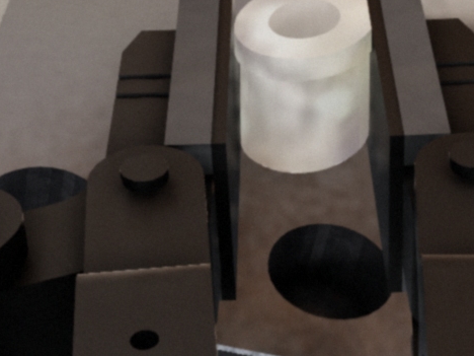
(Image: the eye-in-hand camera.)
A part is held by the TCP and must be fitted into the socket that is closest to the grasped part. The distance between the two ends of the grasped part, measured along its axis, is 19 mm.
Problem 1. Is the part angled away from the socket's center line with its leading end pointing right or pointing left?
Right
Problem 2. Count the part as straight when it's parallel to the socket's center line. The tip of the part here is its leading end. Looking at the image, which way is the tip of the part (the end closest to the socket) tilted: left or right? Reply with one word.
right
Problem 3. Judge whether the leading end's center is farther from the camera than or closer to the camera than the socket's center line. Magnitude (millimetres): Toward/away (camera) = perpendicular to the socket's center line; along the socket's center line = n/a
5 mm closer
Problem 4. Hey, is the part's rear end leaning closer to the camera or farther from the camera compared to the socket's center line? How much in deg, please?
4° farther
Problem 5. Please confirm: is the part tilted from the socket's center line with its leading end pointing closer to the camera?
Yes
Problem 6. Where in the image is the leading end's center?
x=302, y=142
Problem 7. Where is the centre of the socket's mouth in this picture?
x=330, y=269
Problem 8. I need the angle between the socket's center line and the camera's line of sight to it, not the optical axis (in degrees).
46
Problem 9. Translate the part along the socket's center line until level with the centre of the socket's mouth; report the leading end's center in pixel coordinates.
x=267, y=276
